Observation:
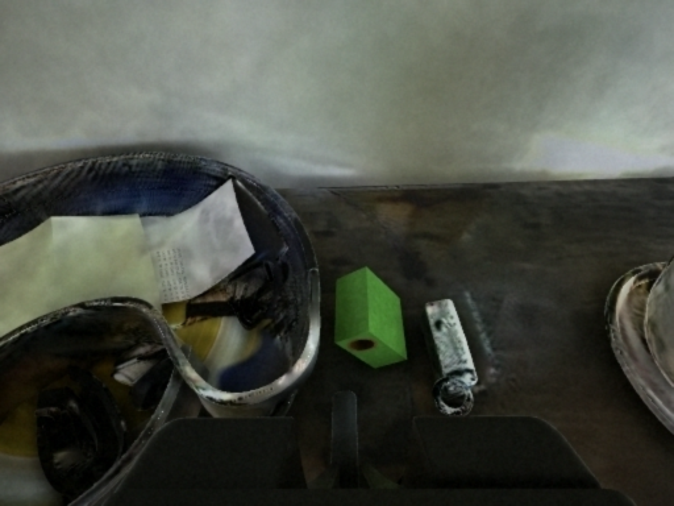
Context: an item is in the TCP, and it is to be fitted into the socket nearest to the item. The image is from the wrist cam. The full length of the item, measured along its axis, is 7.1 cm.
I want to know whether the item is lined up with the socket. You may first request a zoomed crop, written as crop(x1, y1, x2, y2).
crop(240, 270, 470, 500)
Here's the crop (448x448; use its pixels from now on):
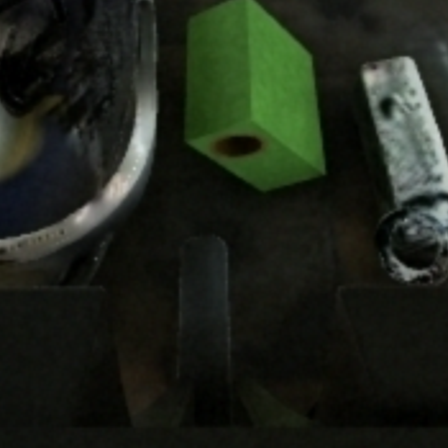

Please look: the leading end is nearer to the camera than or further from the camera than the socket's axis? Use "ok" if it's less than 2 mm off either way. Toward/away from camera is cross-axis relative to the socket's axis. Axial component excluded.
Nearer

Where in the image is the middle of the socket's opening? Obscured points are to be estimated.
(238, 146)

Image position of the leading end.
(203, 240)

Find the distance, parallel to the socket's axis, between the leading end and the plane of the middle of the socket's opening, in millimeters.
28.1 mm

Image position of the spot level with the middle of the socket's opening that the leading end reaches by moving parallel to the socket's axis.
(204, 137)

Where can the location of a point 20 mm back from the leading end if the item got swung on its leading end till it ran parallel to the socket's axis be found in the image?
(203, 330)

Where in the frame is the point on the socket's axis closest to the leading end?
(241, 248)
